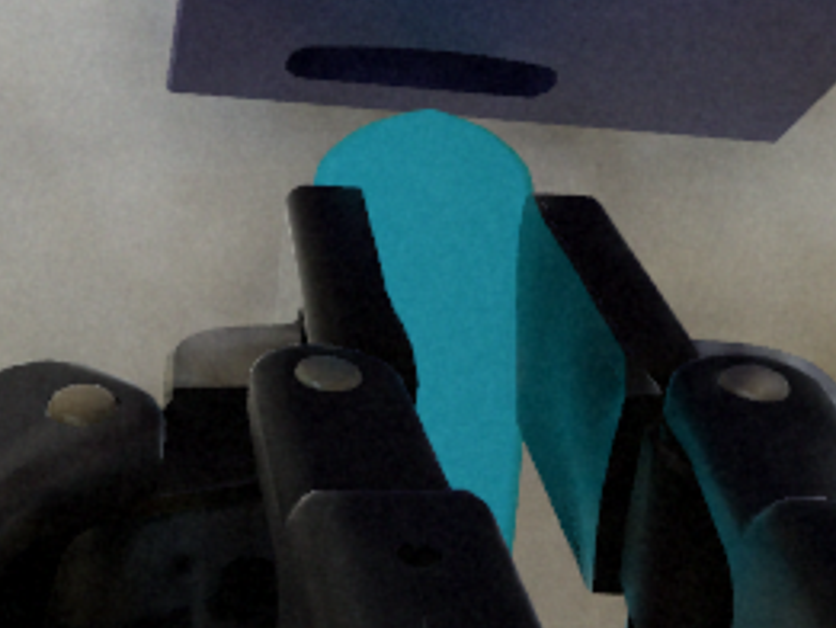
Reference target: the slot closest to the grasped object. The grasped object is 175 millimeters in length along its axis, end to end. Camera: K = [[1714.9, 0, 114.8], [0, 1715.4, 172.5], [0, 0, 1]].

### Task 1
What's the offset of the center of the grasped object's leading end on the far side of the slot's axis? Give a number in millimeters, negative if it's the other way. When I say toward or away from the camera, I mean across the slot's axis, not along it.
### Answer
3.8
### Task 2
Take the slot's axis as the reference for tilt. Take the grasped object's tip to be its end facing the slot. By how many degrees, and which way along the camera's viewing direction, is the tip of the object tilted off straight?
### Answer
13° toward the camera
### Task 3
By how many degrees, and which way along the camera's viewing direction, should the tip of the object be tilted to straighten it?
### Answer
13° away from the camera
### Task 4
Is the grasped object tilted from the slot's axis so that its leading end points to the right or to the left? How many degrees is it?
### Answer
0°
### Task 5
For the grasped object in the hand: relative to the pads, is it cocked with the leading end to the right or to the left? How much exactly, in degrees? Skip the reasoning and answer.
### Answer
0°
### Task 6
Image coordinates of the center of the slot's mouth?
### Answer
[422, 69]
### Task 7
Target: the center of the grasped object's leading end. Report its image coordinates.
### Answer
[425, 112]
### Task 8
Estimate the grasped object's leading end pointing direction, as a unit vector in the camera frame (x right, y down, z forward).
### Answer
[0.04, -0.99, 0.15]
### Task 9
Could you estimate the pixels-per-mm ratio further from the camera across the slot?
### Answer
4.3
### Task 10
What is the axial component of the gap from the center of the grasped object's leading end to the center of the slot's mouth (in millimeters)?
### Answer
3.1
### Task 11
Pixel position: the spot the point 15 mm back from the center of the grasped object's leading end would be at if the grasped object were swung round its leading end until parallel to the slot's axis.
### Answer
[423, 253]
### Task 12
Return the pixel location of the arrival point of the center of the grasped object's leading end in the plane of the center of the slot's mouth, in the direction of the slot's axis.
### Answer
[425, 85]
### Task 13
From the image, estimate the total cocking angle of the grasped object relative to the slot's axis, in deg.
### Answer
13
